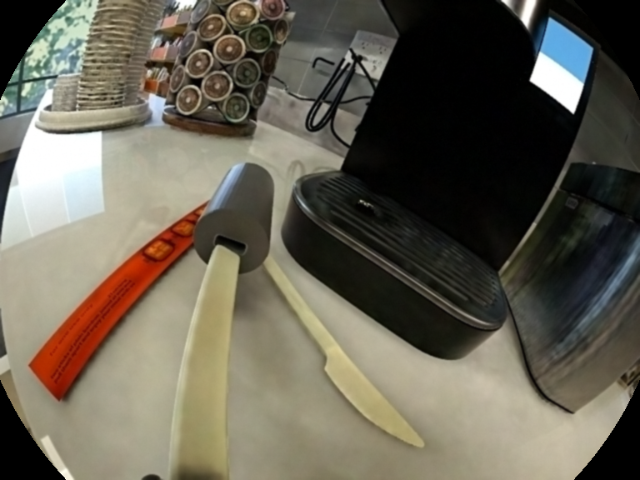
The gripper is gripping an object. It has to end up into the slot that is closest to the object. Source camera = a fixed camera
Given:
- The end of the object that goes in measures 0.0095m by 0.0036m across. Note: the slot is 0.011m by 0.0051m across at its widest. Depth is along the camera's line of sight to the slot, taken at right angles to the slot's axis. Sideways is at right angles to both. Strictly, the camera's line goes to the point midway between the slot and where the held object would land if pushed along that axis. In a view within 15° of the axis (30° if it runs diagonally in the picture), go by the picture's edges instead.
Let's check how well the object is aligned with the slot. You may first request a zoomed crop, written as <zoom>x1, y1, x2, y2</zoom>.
<zoom>180, 200, 310, 330</zoom>
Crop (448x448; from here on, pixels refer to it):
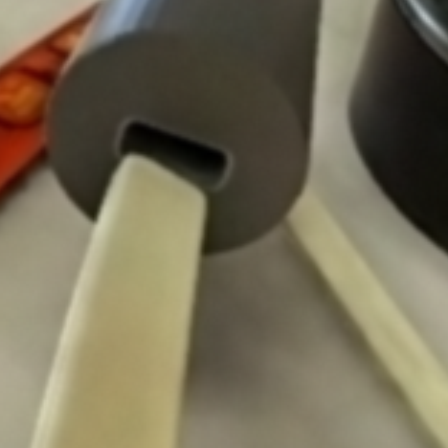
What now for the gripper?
Tilt the object's back end 5° away from the viewer, pivoting on its leading end. Roll it 14° anticlockwise, as seen from its back end. Then slide it straight in.
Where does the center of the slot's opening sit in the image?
[173, 155]
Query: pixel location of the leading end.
[163, 178]
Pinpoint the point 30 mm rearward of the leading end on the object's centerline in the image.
[112, 420]
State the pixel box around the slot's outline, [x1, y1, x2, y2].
[115, 117, 232, 191]
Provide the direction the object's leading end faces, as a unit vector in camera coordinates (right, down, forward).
[-0.18, -0.50, 0.85]
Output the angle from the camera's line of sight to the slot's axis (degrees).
38°
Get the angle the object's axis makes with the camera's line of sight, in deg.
34°
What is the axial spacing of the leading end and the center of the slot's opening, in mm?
3.8 mm
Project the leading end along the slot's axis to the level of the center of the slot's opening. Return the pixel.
[170, 154]
